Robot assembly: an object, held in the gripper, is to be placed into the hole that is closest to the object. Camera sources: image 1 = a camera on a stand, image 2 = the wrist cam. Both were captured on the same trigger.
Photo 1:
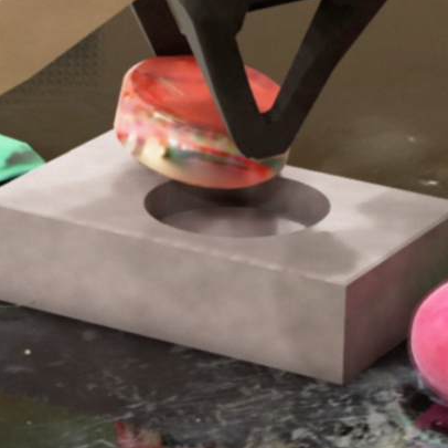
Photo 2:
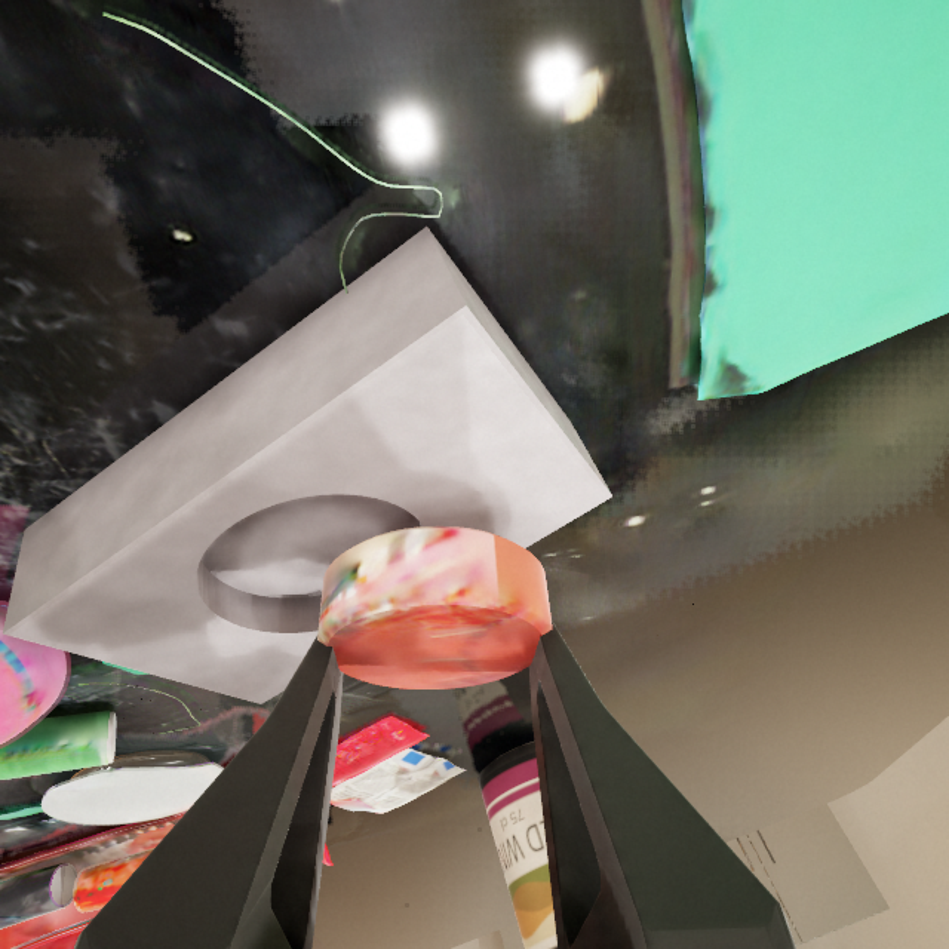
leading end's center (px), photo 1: (199, 146)
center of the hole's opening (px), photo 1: (237, 203)
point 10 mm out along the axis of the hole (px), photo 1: (237, 171)
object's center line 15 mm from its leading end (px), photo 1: (209, 102)
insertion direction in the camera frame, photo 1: [-0.03, 0.94, 0.34]
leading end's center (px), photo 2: (435, 580)
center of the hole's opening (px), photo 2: (319, 571)
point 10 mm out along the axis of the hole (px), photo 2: (325, 606)
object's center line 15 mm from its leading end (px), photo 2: (436, 639)
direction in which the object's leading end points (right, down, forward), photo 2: [-0.05, -0.80, 0.60]
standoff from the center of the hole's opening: 9 mm
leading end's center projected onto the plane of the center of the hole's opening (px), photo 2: (426, 549)
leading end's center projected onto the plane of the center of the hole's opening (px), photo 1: (199, 175)
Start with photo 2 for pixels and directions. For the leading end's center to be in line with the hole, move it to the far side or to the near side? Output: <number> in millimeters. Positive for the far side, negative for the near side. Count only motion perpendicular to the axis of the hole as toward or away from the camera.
-2
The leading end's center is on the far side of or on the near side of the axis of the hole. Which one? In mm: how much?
far side, 2 mm
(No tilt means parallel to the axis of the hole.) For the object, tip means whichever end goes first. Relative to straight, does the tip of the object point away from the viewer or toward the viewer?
toward
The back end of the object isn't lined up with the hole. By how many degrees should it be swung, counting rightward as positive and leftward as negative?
+13°
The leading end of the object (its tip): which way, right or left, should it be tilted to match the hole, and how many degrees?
Left, 13°
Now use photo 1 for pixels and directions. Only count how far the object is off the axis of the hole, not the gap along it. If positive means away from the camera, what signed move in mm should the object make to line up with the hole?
-24 mm
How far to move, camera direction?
24 mm toward the camera.
